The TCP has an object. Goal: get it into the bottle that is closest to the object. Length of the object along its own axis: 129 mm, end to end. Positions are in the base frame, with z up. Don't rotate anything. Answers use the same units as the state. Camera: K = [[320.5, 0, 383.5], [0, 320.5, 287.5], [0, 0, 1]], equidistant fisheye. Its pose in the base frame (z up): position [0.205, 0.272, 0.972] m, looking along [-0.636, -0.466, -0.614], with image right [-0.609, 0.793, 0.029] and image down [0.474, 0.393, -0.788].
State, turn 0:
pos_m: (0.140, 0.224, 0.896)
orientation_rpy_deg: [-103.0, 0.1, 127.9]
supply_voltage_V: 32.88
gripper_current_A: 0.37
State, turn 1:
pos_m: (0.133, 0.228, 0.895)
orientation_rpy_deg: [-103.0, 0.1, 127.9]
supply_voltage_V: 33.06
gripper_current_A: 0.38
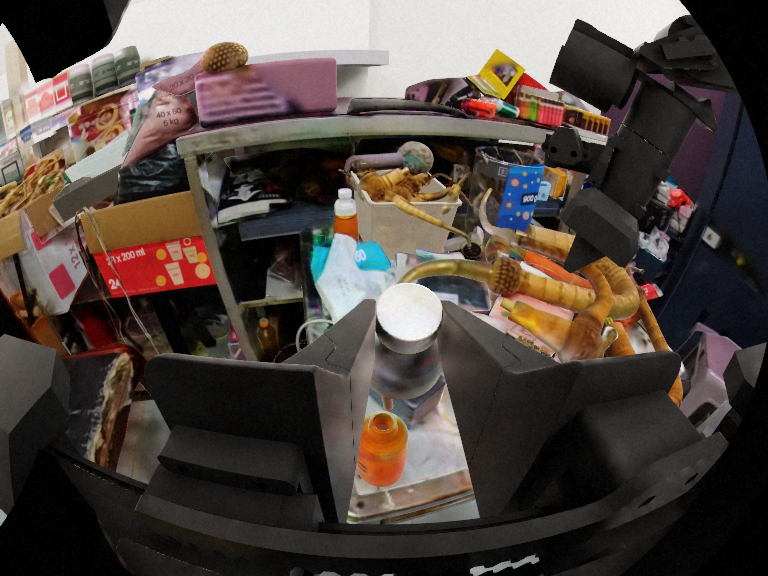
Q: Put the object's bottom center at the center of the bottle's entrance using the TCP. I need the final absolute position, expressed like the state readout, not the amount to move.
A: (0.135, 0.226, 0.871)
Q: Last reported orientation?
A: [-103.0, 0.1, 127.9]
